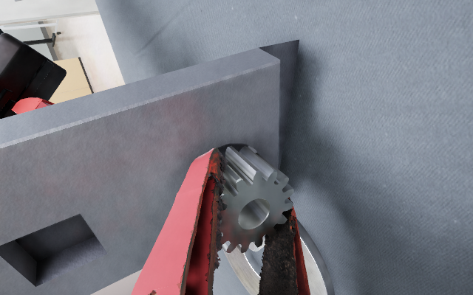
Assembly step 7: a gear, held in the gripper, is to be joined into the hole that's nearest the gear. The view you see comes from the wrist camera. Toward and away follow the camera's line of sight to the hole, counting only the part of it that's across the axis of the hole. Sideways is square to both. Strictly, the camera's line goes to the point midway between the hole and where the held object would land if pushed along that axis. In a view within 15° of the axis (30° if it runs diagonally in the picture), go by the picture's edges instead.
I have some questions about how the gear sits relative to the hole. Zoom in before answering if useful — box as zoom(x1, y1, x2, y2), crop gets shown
zoom(160, 120, 290, 250)
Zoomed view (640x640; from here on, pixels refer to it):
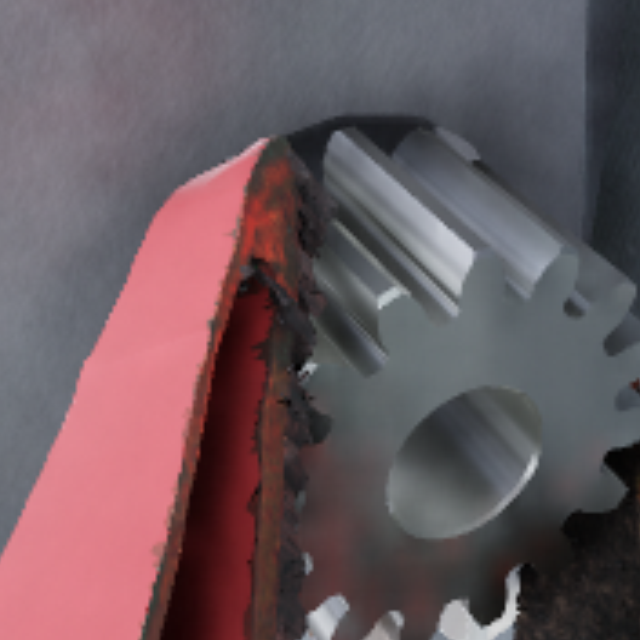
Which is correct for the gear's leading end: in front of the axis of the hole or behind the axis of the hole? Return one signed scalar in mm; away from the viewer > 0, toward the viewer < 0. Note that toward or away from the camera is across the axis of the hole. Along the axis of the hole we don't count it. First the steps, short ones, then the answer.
Leading end at x=338, y=316, hole at x=319, y=291
Gap along the axis ≈ 4.0 mm
Pushed straight in, it lands at x=320, y=291
Its miss has a component of 0.9 px away from the viewer
Scale that way ≈ 6.42 px/mm
Offset = 0.9 / 6.42 = 0.1 mm
Answer: 0.1
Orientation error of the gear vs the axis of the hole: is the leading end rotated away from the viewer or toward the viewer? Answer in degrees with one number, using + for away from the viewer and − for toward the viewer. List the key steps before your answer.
Leading end at x=338, y=316
20 mm back along its center line: x=436, y=429
If it were straight, that would be at x=436, y=454
The difference has a component of 17.7 px toward the viewer
At about 6.26 px/mm, that's 17.7 / 6.26 = 2.8 mm
Its tail end leans asin(2.8 / 20) = 8° that way, so its leading end points away from the viewer
Answer: 8
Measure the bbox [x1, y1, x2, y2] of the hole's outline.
[119, 114, 498, 449]
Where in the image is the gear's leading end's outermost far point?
x=423, y=432
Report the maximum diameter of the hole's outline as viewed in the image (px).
422 px
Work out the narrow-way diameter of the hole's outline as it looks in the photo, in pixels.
278 px
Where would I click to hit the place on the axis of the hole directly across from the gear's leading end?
x=337, y=315
